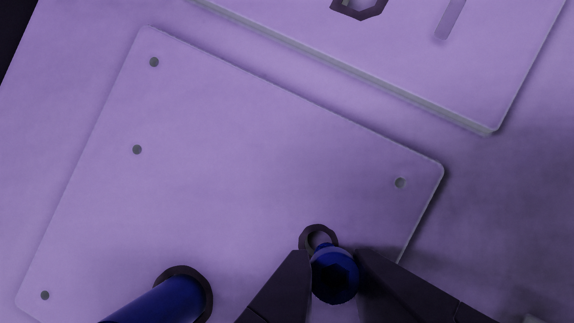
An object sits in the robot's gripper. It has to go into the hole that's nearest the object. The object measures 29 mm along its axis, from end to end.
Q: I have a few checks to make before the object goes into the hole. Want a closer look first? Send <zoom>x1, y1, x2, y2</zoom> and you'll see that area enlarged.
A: <zoom>280, 220, 380, 320</zoom>
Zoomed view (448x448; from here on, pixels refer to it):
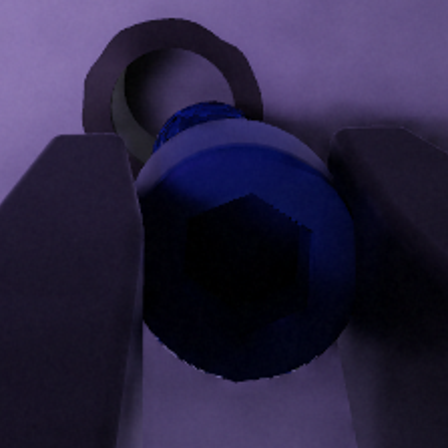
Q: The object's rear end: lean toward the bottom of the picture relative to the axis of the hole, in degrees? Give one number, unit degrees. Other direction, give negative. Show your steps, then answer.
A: Leading end at (210, 159)
20 mm back along its center line: (228, 227)
If it were straight, that would be at (191, 232)
The difference has a component of 5.7 px toward the top of the picture
At about 17.11 px/mm, that's 5.7 / 17.11 = 0.3 mm
Its rear end leans asin(0.3 / 20) = 1° that way, so its leading end points toward the bottom of the picture
Answer: -1
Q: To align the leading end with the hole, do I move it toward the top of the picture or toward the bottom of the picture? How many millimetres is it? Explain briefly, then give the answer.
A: Leading end at (210, 159), hole at (172, 110)
Gap along the axis ≈ 0.8 mm
Pushed straight in, it lands at (211, 157)
Its miss has a component of 45.1 px toward the bottom of the picture
Scale that way ≈ 14.3 px/mm
Offset = 45.1 / 14.3 = 3.2 mm
Answer: Up, 3.2 mm
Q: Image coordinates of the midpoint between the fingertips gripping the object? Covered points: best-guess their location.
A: (201, 217)
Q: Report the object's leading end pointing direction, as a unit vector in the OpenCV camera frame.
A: [0.05, 0.03, 1.00]
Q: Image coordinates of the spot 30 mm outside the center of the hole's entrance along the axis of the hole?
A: (128, 214)
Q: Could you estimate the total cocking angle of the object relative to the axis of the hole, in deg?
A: 6 deg
